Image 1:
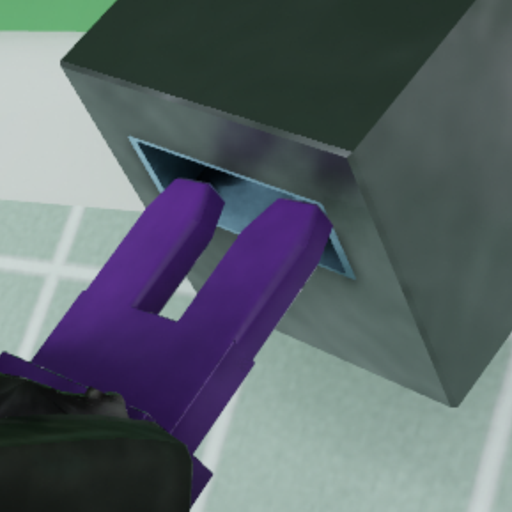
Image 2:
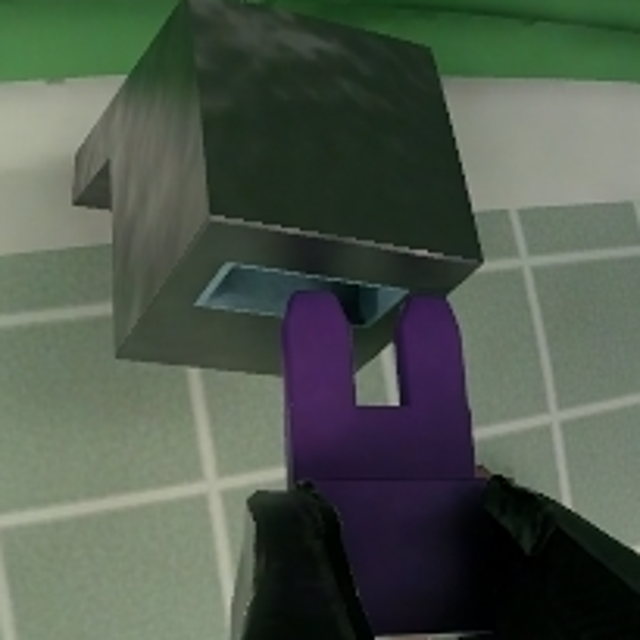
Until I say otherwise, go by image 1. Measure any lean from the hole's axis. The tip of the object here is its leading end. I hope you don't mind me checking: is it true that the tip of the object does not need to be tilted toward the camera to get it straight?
Yes

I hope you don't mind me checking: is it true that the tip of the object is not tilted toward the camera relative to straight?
No

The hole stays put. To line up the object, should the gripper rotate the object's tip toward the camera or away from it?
Rotate the tip 4° away from the camera.

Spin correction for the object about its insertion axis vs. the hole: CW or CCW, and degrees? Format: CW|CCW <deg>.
CW 12

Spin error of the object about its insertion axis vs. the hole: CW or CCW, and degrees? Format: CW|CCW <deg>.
CCW 12

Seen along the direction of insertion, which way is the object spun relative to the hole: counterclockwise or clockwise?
It's spun counterclockwise.

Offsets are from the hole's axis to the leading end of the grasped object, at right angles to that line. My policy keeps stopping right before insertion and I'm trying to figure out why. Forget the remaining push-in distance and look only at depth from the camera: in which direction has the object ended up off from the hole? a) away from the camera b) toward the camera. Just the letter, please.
b

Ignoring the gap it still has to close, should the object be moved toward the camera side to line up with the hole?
No

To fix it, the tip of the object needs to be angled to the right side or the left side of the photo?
It needs to be angled to the right side.

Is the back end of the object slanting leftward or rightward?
It slants rightward.

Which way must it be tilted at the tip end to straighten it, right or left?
right

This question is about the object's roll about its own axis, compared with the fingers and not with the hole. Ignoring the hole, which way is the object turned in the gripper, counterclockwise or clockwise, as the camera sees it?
It's turned counterclockwise in the gripper.

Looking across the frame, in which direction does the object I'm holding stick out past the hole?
To the right.
